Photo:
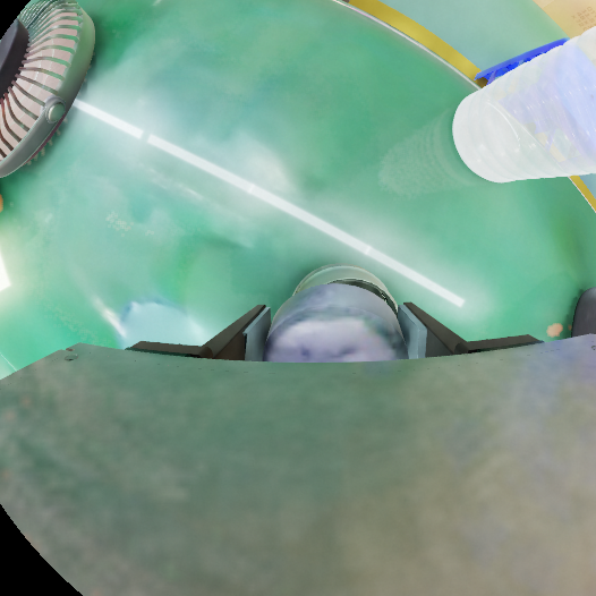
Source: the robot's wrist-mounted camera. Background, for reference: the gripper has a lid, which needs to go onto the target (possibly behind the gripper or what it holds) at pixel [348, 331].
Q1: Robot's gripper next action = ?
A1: Tilt the lid's rear end 11° to the right and 11° nearer to the camera, pivoting on its leading end. Shift the lid 8 mm to the right and 3 mm further from the camera. Then guide it straight on.
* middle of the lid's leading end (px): [335, 342]
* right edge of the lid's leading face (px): [399, 325]
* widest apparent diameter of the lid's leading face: 130 px
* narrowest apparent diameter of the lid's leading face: 102 px
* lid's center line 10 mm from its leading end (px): [335, 356]
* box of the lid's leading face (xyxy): [270, 283, 400, 386]
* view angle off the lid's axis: 39°
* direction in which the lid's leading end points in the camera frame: [-0.05, -0.42, 0.91]
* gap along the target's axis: 13 mm
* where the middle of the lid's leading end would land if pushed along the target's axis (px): [332, 331]
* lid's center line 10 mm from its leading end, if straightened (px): [338, 351]
